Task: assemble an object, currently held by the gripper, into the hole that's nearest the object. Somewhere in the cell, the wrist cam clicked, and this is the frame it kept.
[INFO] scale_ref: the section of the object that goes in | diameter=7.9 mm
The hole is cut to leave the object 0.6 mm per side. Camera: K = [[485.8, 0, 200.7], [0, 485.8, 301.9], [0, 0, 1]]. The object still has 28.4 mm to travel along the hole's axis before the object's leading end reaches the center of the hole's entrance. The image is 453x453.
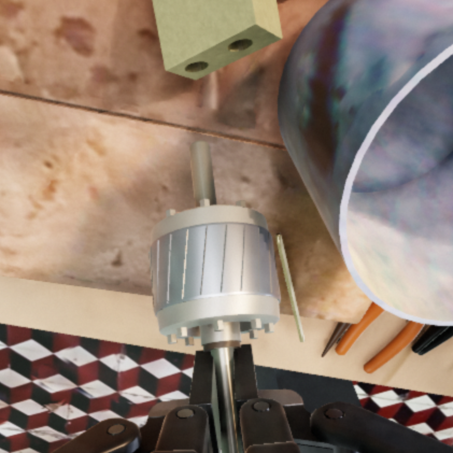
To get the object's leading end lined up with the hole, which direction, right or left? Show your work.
Leading end at (199, 145), hole at (196, 67)
Gap along the axis ≈ 28.4 mm
Pushed straight in, it lands at (185, 69)
Its miss has a component of 11.3 px left
Scale that way ≈ 2.67 px/mm
Offset = 11.3 / 2.67 = 4.2 mm
Answer: right
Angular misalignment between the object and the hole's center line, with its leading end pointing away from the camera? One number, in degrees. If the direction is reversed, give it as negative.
17
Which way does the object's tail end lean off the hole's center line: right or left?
left
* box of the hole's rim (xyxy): [184, 61, 208, 72]
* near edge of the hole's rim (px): (195, 62)
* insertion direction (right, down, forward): [-0.18, -0.98, -0.08]
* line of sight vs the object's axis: 60°
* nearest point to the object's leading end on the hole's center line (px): (210, 143)
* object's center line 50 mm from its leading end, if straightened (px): (222, 275)
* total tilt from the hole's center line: 17°
